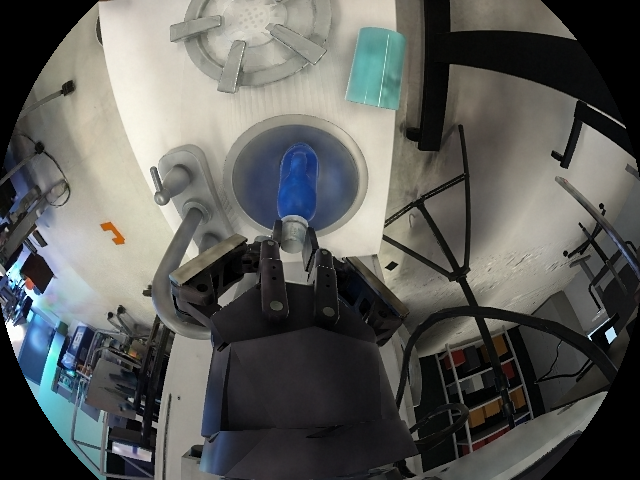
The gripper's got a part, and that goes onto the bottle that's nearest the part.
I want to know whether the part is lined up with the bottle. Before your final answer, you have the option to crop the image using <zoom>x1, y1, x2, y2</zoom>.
<zoom>240, 170, 340, 270</zoom>
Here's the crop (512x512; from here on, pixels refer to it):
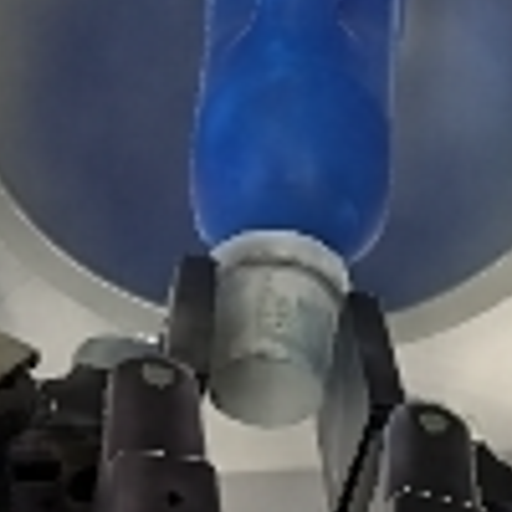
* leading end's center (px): [275, 282]
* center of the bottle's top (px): [289, 221]
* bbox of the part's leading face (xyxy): [201, 228, 349, 331]
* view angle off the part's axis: 46.5 deg
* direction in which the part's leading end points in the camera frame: [-0.01, -0.77, 0.64]
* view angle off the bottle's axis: 36.9 deg
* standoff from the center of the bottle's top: 17.2 mm
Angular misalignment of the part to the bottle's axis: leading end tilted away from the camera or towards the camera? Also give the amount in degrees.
towards, 6.5 deg
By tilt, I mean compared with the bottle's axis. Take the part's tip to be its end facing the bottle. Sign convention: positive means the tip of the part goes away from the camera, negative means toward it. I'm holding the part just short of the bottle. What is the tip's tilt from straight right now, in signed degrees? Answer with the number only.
-6.5
